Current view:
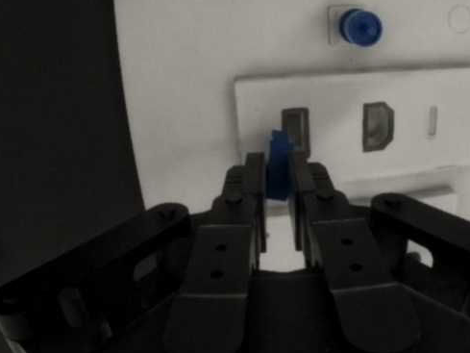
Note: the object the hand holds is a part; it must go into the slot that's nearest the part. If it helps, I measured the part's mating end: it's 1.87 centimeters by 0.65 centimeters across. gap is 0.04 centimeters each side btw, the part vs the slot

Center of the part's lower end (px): (275, 148)
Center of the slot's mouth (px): (295, 134)
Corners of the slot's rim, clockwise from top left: (286, 113), (303, 112), (305, 154), (288, 156)
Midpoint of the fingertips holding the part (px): (276, 182)
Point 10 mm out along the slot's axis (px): (298, 142)
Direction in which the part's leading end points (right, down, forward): [-0.06, -0.50, 0.86]
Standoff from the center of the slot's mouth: 5.0 mm
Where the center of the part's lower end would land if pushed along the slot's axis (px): (274, 144)
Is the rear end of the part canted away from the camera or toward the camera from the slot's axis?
Away
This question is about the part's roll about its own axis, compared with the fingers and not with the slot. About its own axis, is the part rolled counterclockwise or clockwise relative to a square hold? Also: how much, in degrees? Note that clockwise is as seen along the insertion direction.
Clockwise, 13°
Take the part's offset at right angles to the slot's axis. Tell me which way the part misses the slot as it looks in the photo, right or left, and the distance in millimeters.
Left, 10.1 millimeters
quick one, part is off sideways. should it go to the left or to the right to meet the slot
to the right
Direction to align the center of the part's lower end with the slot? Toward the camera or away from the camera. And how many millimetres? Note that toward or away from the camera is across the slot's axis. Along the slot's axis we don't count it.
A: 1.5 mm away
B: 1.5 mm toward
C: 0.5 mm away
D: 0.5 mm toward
B
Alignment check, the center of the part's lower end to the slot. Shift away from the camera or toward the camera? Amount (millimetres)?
Toward, 1.5 mm
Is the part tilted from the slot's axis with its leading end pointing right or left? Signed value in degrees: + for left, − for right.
-6
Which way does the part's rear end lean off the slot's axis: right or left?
Left
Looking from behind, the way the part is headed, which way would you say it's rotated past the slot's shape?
Clockwise.
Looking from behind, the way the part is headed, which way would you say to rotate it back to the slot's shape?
Counterclockwise.
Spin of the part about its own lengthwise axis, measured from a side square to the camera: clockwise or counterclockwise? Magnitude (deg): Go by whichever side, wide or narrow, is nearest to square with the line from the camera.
Clockwise, 14°
